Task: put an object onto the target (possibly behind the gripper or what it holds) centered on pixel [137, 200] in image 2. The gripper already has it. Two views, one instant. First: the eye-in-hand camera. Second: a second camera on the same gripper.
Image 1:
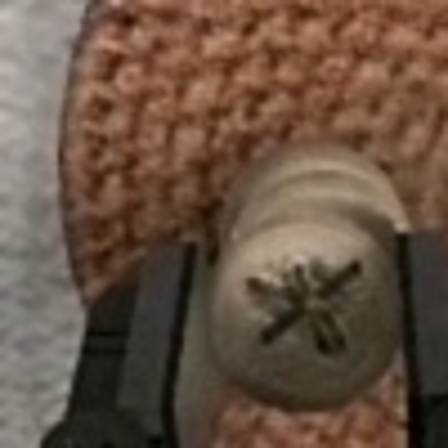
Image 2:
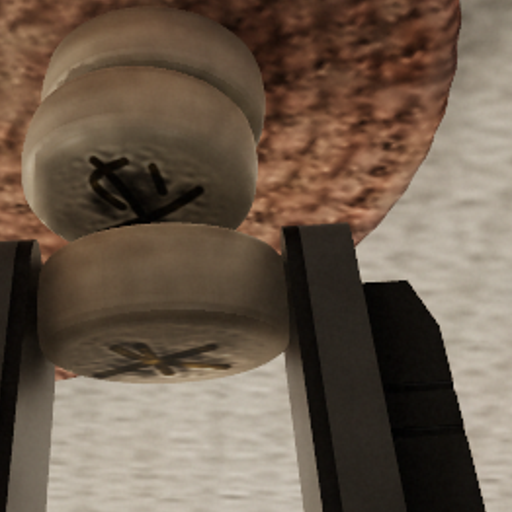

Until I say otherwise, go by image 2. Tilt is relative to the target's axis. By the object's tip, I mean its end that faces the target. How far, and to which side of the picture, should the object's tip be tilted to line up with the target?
5° to the right
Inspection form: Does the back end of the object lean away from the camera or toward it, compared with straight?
The back end leans 13° away from the camera.
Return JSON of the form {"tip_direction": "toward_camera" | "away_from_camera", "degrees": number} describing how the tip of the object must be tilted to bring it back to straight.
{"tip_direction": "away_from_camera", "degrees": 13}
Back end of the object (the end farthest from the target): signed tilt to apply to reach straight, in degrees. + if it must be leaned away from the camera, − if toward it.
-13°
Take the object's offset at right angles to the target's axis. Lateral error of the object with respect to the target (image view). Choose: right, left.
Right
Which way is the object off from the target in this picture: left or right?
right
